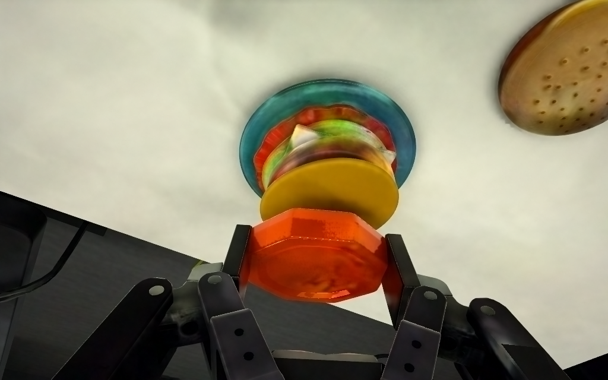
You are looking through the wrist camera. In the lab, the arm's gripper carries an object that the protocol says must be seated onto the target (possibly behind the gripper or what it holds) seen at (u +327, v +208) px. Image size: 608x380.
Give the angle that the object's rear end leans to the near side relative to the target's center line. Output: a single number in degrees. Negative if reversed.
-8
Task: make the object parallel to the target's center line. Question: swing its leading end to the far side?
Yes
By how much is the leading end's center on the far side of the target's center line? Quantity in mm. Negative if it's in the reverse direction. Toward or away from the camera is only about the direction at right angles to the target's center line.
4.0
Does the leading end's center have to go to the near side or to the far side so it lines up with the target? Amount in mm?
Near side, 4.0 mm
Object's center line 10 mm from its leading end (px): (315, 265)
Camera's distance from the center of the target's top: 19.6 cm
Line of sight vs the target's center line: 46°
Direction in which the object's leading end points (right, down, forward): [0.05, -0.78, 0.62]
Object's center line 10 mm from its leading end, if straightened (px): (316, 263)
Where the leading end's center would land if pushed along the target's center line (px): (316, 213)
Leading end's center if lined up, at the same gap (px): (328, 240)
